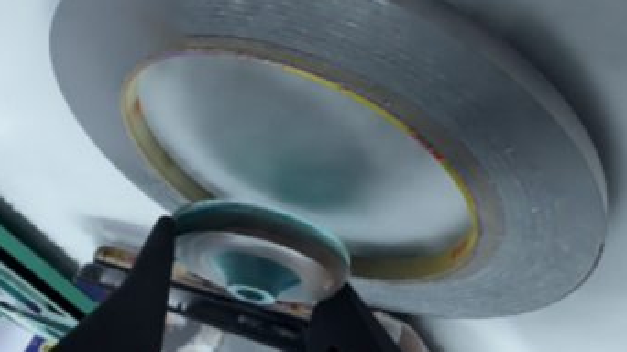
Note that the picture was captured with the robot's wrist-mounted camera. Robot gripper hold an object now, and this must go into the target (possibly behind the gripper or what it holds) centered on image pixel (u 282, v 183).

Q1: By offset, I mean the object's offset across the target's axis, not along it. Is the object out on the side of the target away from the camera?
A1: Yes

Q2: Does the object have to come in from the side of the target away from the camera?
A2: Yes

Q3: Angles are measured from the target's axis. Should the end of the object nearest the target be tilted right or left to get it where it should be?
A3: right

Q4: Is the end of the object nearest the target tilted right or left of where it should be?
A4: left
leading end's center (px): (260, 235)
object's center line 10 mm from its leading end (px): (250, 278)
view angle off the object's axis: 69.0°
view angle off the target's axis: 63.7°
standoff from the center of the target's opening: 5.9 mm
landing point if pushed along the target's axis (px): (269, 214)
